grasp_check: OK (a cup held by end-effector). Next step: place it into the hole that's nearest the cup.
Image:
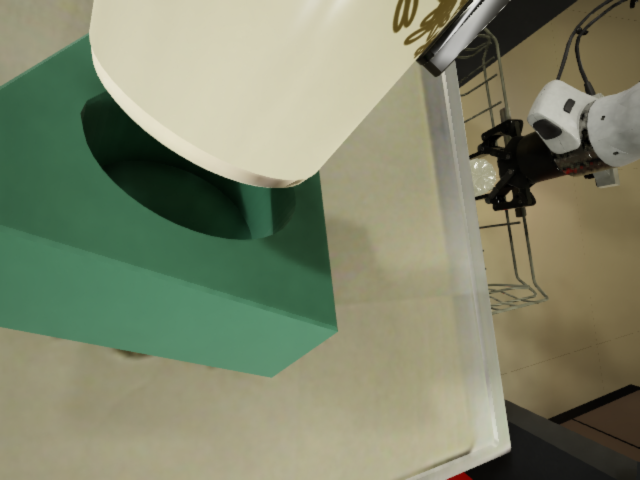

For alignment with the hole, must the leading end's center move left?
no

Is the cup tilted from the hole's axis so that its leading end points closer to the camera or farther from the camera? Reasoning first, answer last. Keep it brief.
Leading end at [219, 115]
30 mm back along its center line: [274, 8]
If it were straight, that would be at [273, 8]
The difference has a component of 1.0 px farther from the camera
At about 0.83 px/mm, that's 1.0 / 0.83 = 1.2 mm
Its back end leans asin(1.2 / 30) = 2° that way, so its leading end points closer to the camera
Answer: closer

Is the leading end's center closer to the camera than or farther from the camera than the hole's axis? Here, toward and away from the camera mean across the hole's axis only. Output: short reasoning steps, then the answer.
Leading end at [219, 115], hole at [208, 157]
Gap along the axis ≈ 17.2 mm
Pushed straight in, it lands at [196, 160]
Its miss has a component of 8.5 px closer to the camera
Scale that way ≈ 1.79 px/mm
Offset = 8.5 / 1.79 = 4.7 mm
Answer: closer

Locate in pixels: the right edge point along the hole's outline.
[295, 204]

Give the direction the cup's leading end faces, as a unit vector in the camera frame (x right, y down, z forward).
[-0.59, 0.61, 0.53]

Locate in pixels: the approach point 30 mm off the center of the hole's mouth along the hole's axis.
[251, 75]

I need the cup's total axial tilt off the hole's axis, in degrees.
2°
